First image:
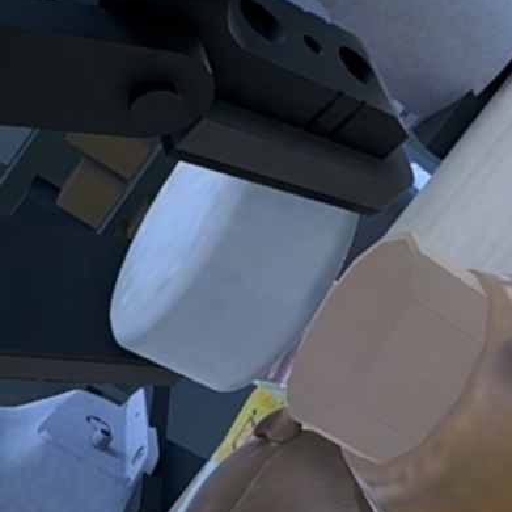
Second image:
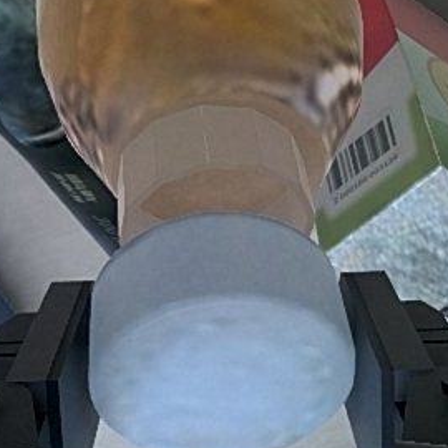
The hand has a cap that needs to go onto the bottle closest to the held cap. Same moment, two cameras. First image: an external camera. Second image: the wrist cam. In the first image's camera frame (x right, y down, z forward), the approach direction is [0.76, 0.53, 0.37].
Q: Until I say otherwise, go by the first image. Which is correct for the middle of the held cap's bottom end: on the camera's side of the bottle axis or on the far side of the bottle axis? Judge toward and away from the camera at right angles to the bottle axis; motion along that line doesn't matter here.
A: Camera's side
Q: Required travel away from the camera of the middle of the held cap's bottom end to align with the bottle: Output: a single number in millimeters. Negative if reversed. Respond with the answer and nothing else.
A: +1.1
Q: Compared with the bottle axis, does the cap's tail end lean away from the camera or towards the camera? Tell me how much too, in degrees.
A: Towards, 4.4 degrees
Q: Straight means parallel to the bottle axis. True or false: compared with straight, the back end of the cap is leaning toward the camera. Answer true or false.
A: true
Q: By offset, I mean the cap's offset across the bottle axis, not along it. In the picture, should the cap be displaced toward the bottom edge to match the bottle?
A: Yes
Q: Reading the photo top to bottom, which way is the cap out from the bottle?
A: Toward the top
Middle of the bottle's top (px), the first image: (349, 322)
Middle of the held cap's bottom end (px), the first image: (282, 268)
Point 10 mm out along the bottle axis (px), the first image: (296, 289)
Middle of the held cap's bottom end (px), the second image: (214, 299)
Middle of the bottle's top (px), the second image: (217, 231)
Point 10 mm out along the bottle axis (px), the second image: (223, 279)
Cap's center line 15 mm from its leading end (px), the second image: (222, 378)
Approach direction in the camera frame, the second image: [-0.07, -0.66, 0.75]
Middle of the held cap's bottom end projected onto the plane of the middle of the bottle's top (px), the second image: (207, 232)
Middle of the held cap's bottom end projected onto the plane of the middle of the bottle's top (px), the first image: (356, 316)
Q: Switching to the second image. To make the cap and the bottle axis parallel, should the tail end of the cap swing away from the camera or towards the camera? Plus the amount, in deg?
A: Away, 5.3 degrees
